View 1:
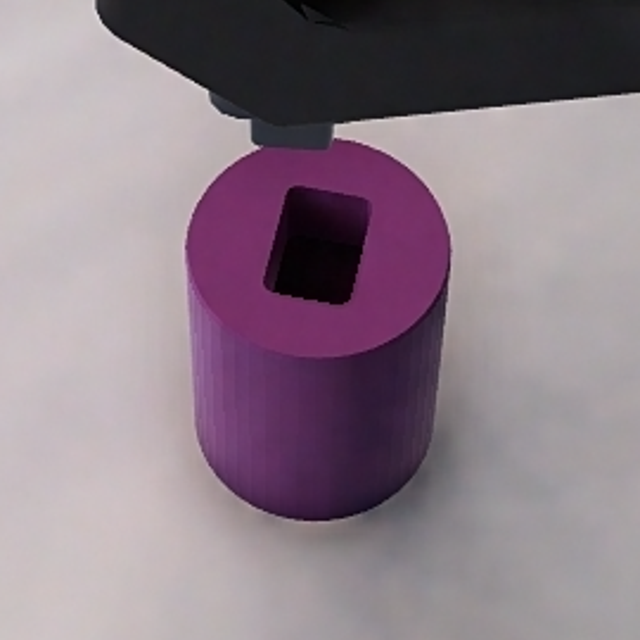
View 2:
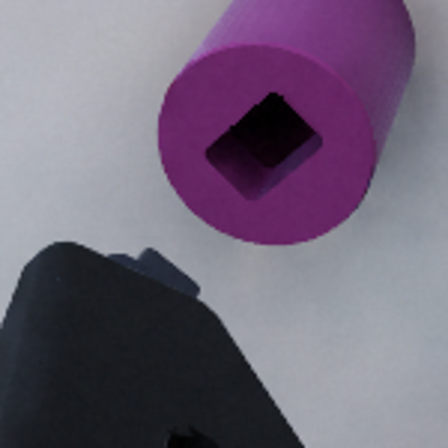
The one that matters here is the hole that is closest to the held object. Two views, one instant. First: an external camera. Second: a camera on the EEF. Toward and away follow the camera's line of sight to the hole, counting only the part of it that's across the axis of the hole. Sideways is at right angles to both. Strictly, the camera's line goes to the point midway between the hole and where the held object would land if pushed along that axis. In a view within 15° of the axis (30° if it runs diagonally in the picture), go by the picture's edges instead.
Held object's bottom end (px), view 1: [296, 96]
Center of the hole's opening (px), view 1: [318, 244]
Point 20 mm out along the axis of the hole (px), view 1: [322, 86]
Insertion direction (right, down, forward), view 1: [0.01, 0.53, 0.85]
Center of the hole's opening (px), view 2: [263, 148]
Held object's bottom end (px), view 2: [144, 301]
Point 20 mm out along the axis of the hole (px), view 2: [203, 256]
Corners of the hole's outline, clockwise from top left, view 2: [200, 153], [274, 89], [327, 142], [252, 205]
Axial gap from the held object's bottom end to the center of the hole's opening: 24.0 mm
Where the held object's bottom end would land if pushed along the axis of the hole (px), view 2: [225, 167]
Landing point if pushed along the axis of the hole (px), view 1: [294, 287]
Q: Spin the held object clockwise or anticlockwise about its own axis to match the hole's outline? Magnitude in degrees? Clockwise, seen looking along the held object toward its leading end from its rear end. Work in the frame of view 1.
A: Clockwise, 7°
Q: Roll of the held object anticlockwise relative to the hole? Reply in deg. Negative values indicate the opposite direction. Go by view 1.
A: 7
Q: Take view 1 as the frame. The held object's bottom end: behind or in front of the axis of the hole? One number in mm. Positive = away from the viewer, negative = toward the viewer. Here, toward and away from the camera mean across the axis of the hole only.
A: -3.8
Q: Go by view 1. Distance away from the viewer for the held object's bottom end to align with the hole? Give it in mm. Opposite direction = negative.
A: 3.8
